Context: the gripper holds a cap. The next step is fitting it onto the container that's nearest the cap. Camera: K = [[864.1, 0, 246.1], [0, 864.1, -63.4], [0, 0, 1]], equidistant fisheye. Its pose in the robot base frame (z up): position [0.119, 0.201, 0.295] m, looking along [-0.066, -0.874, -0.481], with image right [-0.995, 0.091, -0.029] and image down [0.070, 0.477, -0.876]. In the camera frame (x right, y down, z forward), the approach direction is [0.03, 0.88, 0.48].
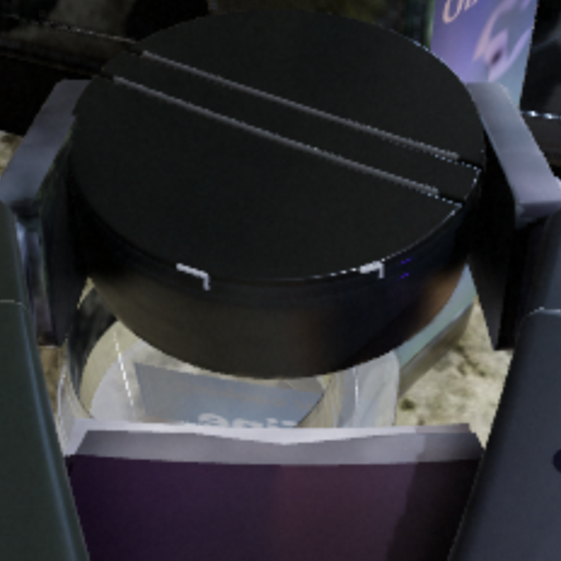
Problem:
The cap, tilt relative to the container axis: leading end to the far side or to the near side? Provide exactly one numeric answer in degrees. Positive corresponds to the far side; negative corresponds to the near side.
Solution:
-1

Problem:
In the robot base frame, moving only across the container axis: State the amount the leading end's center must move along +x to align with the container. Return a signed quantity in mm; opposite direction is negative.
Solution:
13

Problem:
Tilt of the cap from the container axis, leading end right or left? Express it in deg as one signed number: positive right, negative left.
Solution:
-1

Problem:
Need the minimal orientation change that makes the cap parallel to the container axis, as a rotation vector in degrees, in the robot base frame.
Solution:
[-1, 1, 0]

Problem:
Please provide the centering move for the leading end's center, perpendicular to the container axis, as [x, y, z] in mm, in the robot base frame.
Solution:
[13.0, -5.0, 0.0]

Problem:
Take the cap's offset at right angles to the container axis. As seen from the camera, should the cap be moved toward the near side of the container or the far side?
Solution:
far

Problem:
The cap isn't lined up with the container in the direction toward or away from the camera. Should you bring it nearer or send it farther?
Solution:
Farther

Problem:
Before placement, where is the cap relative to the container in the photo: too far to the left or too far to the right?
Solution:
It's too far to the right.

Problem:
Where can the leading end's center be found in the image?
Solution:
x=275, y=222

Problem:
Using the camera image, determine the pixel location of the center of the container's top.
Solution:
x=200, y=340

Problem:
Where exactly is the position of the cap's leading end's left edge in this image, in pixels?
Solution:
x=83, y=229

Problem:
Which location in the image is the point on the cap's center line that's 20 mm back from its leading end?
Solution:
x=276, y=117

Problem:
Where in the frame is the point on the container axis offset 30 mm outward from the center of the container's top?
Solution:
x=187, y=230

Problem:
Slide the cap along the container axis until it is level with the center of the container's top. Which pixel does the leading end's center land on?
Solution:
x=276, y=356

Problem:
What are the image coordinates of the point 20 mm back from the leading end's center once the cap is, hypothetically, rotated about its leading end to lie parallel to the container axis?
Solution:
x=274, y=119
